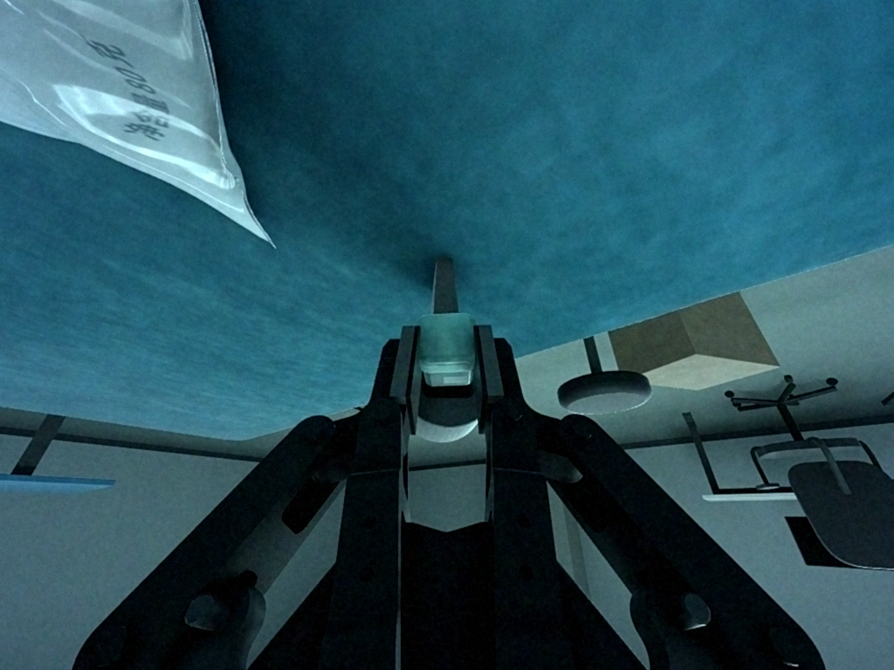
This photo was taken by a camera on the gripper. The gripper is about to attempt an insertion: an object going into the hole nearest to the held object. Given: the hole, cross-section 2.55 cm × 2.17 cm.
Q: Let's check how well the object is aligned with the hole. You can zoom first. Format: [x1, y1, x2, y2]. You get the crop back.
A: [380, 290, 500, 410]
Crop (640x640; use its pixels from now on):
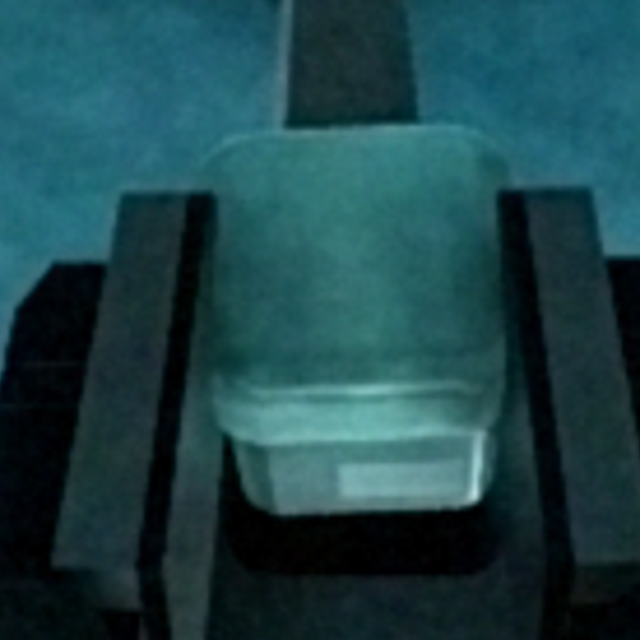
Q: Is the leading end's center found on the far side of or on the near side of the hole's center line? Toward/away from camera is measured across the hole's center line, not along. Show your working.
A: Leading end at x=365, y=418, hole at x=364, y=462
Gap along the axis ≈ 4.4 mm
Pushed straight in, it lands at x=359, y=437
Its miss has a component of 22.3 px to the far side
Scale that way ≈ 9.87 px/mm
Offset = 22.3 / 9.87 = 2.3 mm
=> Far side
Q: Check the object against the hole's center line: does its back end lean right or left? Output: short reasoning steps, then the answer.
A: Leading end at x=365, y=418
30 mm back along its center line: x=354, y=260
If it were straight, that would be at x=412, y=263
The difference has a component of 56.1 px left
At about 13.08 px/mm, that's 56.1 / 13.08 = 4.3 mm
Its back end leans asin(4.3 / 30) = 8° that way, so its leading end points right
=> Left
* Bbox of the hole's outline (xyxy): [225, 353, 506, 576]
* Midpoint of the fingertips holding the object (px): x=356, y=337
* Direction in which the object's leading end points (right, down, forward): [0.03, 0.50, 0.87]
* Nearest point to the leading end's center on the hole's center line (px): x=369, y=444
